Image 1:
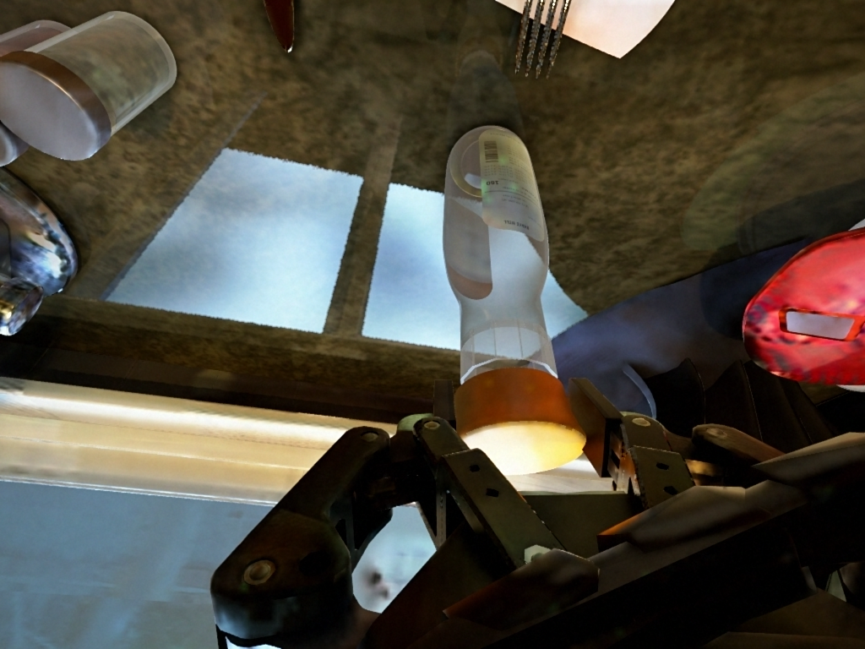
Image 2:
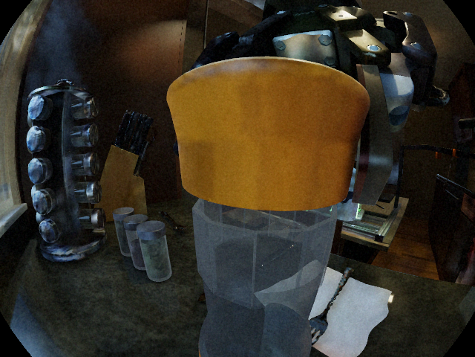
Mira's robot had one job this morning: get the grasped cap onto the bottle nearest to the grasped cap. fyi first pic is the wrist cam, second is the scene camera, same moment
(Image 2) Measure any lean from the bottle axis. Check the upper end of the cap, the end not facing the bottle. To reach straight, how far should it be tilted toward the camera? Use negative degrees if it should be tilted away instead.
-2.2°
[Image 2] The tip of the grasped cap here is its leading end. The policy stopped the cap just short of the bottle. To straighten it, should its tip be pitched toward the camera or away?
Its tip should be pitched toward the camera.
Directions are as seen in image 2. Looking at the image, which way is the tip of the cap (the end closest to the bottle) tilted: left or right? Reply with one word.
left
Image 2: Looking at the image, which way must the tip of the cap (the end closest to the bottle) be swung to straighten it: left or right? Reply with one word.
right
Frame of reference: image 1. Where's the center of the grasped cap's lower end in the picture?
(508, 396)
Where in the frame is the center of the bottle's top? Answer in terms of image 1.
(508, 384)
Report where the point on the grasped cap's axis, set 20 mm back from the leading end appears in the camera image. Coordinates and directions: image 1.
(514, 442)
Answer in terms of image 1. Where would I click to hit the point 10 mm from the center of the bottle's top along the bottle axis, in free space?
(509, 405)
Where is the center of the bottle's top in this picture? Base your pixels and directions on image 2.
(265, 202)
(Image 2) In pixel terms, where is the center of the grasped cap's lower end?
(265, 183)
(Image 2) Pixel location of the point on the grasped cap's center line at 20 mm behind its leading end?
(267, 110)
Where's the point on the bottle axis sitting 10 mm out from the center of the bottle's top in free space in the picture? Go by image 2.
(266, 167)
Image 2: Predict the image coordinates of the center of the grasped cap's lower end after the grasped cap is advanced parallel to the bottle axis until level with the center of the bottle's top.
(264, 202)
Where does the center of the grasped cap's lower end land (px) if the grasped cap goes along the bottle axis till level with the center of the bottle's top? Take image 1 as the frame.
(507, 384)
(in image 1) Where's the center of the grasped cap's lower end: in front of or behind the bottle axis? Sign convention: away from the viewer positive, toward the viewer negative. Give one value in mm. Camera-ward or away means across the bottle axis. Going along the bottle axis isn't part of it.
0.0
